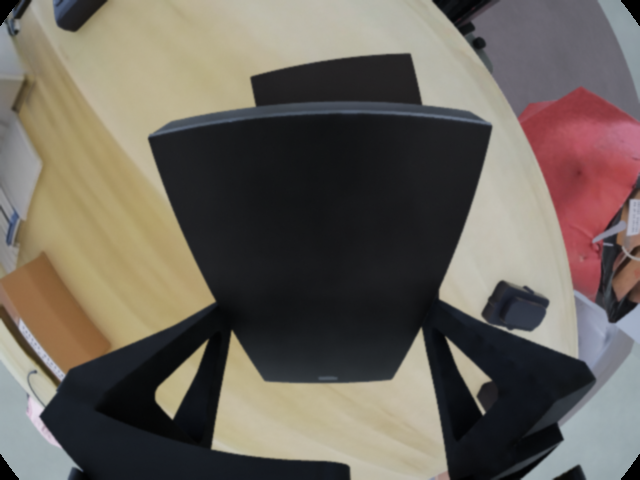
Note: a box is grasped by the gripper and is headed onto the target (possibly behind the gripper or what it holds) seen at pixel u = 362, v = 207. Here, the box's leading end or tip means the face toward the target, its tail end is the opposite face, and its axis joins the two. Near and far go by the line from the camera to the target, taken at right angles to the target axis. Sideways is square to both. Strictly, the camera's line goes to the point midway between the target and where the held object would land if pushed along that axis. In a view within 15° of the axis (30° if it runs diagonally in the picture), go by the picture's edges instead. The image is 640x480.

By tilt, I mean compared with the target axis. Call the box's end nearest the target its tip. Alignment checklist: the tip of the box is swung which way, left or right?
right
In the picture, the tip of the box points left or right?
right
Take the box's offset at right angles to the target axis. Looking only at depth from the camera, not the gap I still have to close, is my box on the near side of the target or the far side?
It's on the far side.
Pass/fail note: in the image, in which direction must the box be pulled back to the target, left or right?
Right
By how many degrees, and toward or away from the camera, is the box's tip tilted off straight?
21 degrees, toward the camera.
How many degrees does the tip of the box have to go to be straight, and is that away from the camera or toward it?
21°, away from the camera
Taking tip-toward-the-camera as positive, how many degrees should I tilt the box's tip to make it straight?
-21 degrees
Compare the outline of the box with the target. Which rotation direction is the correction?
Counterclockwise
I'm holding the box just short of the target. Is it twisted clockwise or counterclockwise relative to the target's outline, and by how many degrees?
Clockwise, 9 degrees.
